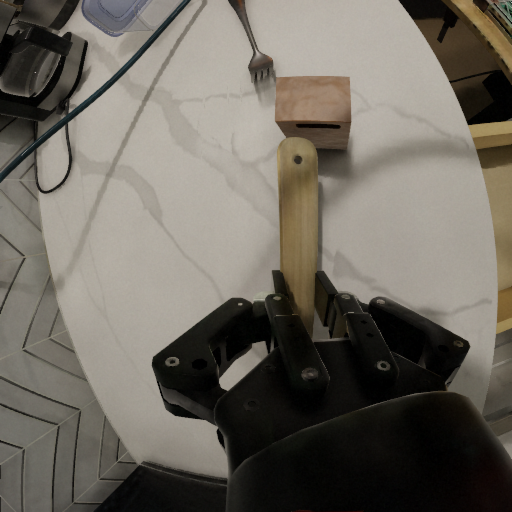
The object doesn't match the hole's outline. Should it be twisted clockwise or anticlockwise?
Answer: anticlockwise
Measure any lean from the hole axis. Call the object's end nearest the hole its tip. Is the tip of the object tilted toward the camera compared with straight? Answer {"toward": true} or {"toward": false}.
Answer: {"toward": false}
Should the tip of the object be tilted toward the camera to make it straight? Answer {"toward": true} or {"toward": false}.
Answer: {"toward": true}
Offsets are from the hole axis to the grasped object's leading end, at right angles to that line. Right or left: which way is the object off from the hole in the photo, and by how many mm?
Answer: Left, 14.5 mm
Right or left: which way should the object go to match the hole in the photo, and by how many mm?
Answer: Right, 14.5 mm
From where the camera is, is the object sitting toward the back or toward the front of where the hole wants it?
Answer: back
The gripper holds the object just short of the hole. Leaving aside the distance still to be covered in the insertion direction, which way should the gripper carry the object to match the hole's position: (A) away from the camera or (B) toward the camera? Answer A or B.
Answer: B
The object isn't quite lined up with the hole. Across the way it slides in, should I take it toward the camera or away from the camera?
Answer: toward
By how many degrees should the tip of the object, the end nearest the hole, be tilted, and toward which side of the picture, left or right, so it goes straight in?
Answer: 4° to the right
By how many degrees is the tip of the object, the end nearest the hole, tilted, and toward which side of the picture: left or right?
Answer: 4° to the left
